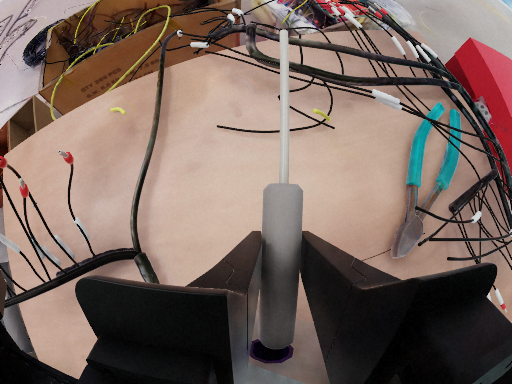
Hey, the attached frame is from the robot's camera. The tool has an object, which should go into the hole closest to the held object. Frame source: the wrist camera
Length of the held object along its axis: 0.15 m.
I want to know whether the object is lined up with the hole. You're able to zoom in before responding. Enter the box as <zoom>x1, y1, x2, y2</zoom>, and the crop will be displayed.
<zoom>210, 170, 400, 360</zoom>
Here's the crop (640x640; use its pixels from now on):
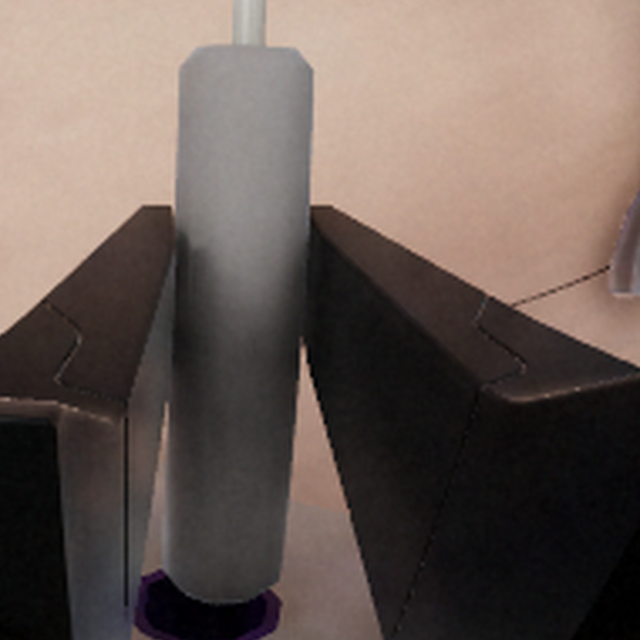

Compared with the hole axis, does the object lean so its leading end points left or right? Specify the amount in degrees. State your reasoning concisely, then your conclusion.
Leading end at (221, 579)
50 mm back along its center line: (242, 236)
If it were straight, that would be at (252, 238)
The difference has a component of 10.9 px left
At about 8.1 px/mm, that's 10.9 / 8.1 = 1.3 mm
Its back end leans asin(1.3 / 50) = 1° that way, so its leading end points right
Answer: Right, 1°

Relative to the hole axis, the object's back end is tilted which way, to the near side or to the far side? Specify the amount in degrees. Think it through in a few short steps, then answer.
If it were straight, the object would be seen about 55° from end-on
It's seen about 56° from end-on
Its back end leans 56 - 55 = 1° to the far side, so its leading end points to the near side
Answer: Far side, 1°
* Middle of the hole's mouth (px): (203, 604)
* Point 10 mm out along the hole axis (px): (209, 548)
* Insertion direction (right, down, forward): [-0.06, 1.00, -0.01]
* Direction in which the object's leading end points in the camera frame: [-0.03, 1.00, -0.02]
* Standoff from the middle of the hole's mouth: 3.2 mm
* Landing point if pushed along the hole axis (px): (219, 597)
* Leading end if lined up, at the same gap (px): (205, 587)
